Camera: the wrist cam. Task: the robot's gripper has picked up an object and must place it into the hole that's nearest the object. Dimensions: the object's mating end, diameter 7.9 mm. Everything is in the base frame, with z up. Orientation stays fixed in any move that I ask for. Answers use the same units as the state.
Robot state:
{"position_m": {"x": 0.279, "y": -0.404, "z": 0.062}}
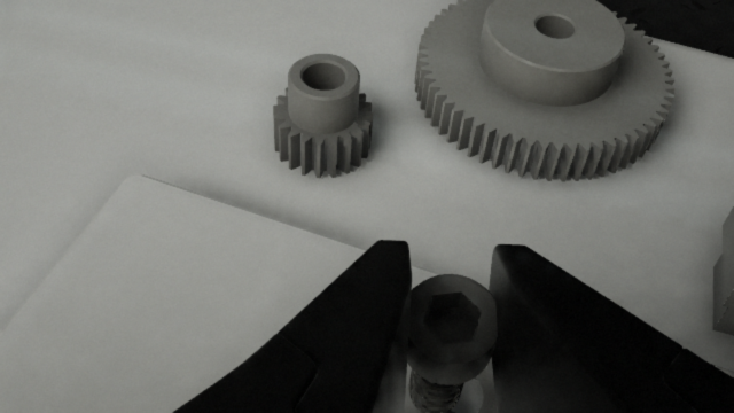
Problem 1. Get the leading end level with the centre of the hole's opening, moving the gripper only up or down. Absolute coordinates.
{"x": 0.279, "y": -0.404, "z": 0.054}
